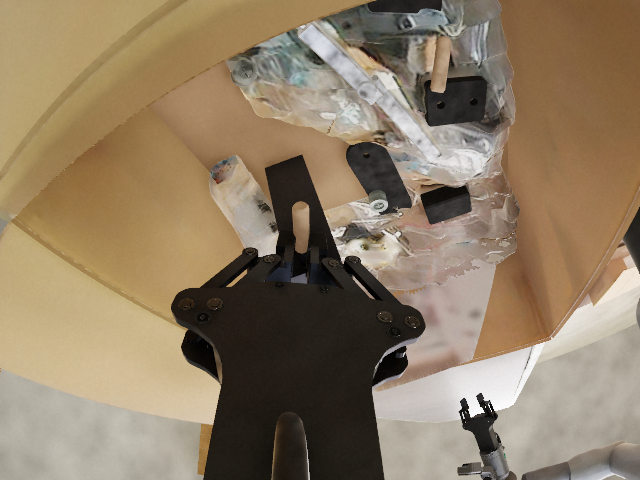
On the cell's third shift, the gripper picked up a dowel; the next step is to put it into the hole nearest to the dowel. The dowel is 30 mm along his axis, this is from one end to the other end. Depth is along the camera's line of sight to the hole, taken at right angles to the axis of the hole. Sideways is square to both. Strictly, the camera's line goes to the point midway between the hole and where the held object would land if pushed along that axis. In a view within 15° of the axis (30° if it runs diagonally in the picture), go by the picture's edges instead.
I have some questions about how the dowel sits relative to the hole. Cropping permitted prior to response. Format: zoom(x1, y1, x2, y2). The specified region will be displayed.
zoom(240, 190, 340, 290)
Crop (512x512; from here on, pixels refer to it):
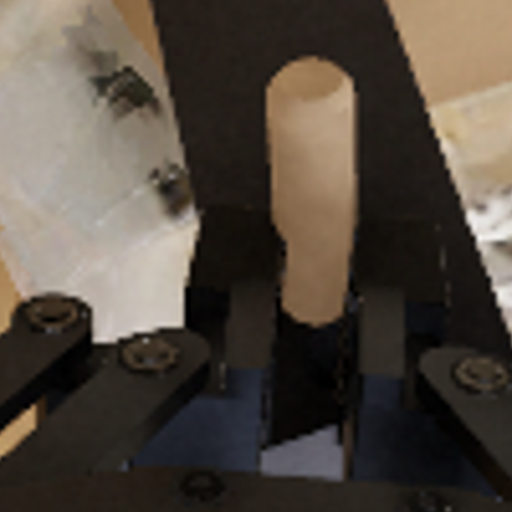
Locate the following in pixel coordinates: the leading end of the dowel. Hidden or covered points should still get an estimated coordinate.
x=316, y=303
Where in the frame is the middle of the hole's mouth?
x=339, y=354
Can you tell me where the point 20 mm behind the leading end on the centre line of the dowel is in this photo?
x=312, y=160
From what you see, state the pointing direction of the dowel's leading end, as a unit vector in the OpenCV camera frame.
[-0.02, 0.69, 0.72]
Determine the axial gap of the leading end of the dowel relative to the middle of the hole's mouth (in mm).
9.0
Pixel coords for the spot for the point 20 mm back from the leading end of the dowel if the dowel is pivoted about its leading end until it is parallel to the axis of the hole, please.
x=258, y=183
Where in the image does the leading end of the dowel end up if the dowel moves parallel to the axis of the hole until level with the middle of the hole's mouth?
x=339, y=350
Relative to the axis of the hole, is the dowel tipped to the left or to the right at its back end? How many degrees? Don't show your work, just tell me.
16° right
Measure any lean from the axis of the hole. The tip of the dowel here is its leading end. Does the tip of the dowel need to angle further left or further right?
Further right
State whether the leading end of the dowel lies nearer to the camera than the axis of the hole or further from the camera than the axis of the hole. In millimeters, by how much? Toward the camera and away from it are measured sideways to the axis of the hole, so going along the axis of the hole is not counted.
0.5 mm further
